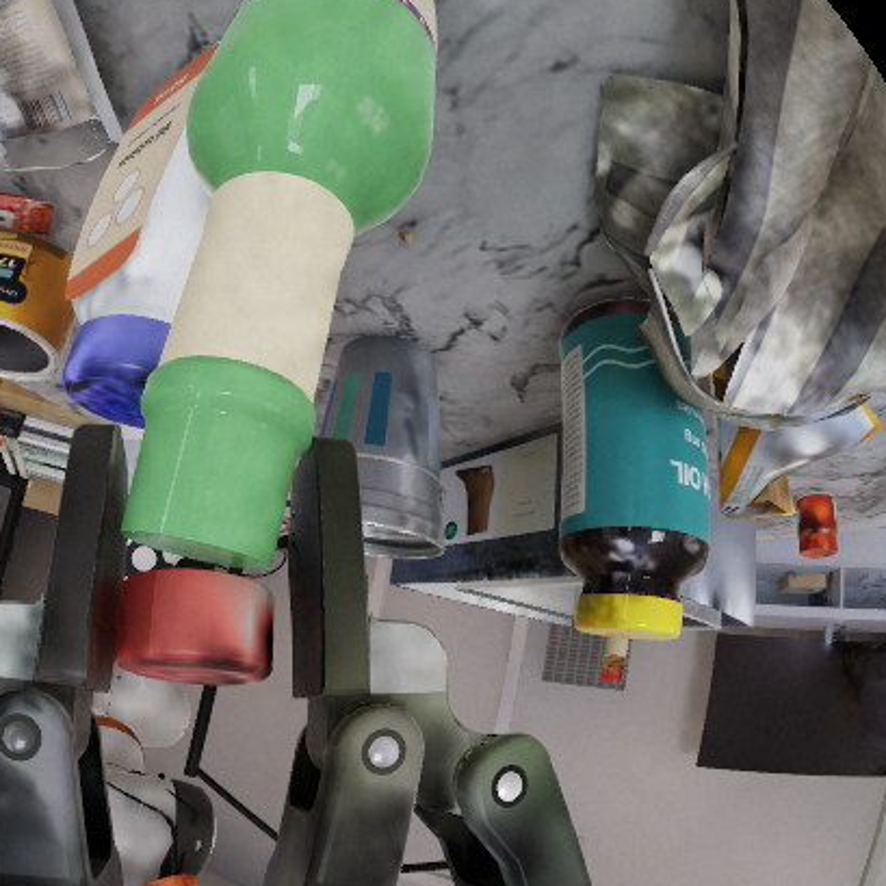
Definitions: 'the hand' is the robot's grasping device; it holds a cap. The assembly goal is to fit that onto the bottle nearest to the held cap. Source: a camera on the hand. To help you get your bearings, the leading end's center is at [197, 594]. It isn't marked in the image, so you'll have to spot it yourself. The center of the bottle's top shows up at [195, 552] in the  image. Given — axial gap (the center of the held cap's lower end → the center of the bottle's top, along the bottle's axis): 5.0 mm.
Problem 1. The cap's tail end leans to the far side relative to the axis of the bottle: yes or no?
No
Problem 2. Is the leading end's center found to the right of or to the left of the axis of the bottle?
Right
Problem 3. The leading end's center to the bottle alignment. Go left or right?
Left
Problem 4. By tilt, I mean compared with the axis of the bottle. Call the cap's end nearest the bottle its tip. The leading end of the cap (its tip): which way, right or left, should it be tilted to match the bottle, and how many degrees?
Right, 7°
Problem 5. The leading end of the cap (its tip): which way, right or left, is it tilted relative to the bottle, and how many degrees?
Left, 7°
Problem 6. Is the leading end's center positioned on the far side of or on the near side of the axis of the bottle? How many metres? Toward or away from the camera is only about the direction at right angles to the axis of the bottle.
Hard to tell from this view: probably between 0.0060 m to the far side and 0.0170 m to the far side. A closer look or another angle would help.
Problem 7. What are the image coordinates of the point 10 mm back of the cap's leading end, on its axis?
[192, 655]
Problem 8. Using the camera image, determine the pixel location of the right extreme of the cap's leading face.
[273, 601]
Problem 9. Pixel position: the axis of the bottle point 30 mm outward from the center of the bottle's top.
[148, 763]
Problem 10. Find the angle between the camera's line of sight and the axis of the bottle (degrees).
84 degrees
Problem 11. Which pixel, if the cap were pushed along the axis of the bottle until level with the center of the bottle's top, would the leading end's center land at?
[204, 564]
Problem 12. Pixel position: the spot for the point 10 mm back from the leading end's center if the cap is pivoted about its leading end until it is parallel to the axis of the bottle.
[184, 655]
